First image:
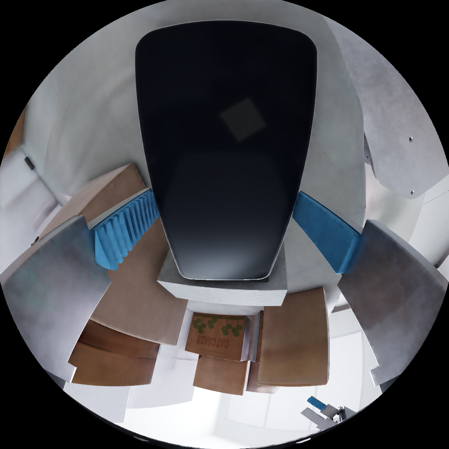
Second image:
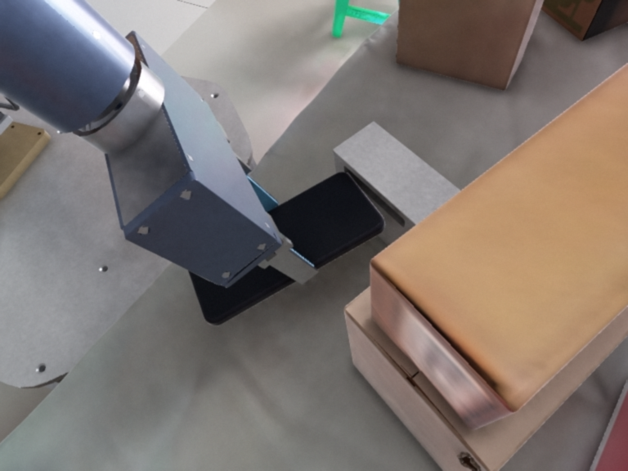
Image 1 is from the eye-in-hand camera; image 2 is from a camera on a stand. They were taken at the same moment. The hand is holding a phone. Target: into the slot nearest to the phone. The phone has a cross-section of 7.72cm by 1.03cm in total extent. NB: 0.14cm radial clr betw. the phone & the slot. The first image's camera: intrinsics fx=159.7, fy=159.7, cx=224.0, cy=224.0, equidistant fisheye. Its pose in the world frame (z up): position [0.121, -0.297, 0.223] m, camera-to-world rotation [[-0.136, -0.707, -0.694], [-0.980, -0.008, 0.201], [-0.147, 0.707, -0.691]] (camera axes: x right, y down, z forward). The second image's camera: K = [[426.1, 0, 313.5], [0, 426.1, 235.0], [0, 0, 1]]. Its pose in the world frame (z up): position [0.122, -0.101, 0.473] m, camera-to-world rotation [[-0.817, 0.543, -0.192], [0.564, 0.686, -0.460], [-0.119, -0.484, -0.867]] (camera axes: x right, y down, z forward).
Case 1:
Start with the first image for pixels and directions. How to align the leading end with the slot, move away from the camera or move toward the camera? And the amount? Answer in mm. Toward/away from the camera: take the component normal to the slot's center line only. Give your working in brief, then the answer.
The first image: leading end at [225, 276], slot at [226, 275]
The second image: leading end at [366, 196], slot at [372, 195]
Let g be the gap along the axis, d the offset away from the first image's camera, and s the offset to the right in the first image
s ≈ -1.9 mm
In the first image it looks -0.3 mm out along the axis: 0.49 g + 0.87 d + 0.01 s = -0.3
In the second image it looks 5.3 mm out along the axis: 0.93 g + 0.22 d + 0.31 s = 5.3
Solving: g = 7.4 mm, d = -4.5 mm
=> Away, 4.5 mm
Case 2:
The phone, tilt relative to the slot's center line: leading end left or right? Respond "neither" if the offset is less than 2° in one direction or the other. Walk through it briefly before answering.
Leading end at [225, 276]
50 mm back along its center line: [225, 236]
If it were straight, that would be at [210, 240]
The difference has a component of 15.7 px right
At about 1.55 px/mm, that's 15.7 / 1.55 = 10.1 mm
Its back end leans asin(10.1 / 50) = 12° that way, so its leading end points left
=> Left
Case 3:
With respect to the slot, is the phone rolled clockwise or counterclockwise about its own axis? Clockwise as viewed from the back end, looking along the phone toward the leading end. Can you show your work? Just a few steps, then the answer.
Across its leading end, its midline runs from [187, 275] to [262, 275]
Matched to the slot, that would run from [188, 270] to [263, 280]
So it's rolled about 9° counterclockwise
=> Counterclockwise
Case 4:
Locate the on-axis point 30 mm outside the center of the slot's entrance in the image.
[219, 257]
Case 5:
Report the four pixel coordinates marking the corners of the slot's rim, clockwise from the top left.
[189, 266], [270, 269], [270, 282], [186, 278]
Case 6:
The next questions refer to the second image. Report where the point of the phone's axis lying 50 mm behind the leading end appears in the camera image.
[316, 224]
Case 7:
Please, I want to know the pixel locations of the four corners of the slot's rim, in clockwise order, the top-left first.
[343, 164], [405, 220], [404, 228], [344, 173]
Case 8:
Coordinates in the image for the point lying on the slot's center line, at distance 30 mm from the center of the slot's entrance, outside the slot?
[347, 214]
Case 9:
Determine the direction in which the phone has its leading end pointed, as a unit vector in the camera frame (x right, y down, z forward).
[0.87, -0.49, 0.06]
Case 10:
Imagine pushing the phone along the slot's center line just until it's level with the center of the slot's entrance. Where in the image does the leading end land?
[372, 192]
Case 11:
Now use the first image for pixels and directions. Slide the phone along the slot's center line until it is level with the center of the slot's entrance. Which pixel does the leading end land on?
[226, 279]
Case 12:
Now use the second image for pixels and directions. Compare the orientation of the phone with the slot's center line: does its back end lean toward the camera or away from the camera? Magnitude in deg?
Away, 9°
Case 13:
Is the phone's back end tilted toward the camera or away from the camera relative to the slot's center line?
Away
